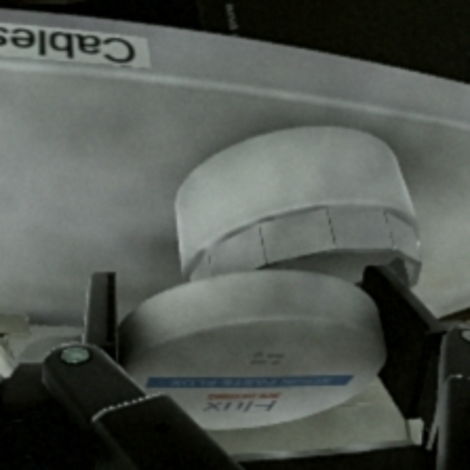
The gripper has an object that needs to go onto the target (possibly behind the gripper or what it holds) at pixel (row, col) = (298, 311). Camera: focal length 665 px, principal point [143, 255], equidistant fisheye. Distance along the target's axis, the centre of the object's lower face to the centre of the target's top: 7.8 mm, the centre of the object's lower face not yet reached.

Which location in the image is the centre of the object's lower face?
[245, 337]
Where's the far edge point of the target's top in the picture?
[312, 330]
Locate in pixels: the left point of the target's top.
[198, 319]
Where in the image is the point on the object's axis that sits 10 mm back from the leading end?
[250, 376]
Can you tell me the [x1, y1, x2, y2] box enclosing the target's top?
[197, 248, 421, 336]
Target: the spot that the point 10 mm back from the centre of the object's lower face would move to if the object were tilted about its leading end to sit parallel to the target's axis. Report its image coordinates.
[252, 377]
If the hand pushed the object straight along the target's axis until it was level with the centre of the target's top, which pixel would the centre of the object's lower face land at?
[240, 307]
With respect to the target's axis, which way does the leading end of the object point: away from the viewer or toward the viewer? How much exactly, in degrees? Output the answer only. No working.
9.2° away
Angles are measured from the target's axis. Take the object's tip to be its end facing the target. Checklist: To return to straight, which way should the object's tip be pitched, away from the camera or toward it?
The tip should be pitched 9.2° toward the camera.
